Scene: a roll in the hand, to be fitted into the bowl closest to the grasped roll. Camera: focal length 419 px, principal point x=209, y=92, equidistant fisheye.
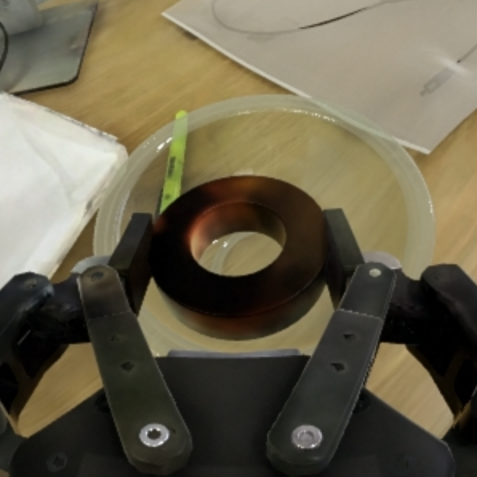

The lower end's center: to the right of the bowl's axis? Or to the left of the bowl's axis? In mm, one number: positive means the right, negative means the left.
-13.1

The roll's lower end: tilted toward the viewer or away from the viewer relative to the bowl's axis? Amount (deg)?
toward, 9°

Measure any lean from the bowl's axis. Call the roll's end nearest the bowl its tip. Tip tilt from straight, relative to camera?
9° toward the camera.

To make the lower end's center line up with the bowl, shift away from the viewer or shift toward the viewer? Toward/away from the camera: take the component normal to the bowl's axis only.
away

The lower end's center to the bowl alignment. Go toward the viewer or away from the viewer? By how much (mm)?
away, 45.3 mm
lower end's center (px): x=242, y=266
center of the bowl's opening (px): x=264, y=208
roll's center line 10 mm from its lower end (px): x=239, y=250
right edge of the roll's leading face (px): x=326, y=252
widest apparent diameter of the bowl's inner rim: 302 px
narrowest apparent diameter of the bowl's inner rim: 251 px
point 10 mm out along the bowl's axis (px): x=262, y=197
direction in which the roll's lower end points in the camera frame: [0.15, 0.85, 0.50]
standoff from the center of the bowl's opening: 29.7 mm
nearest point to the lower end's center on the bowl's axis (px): x=259, y=172
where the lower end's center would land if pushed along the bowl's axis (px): x=248, y=294
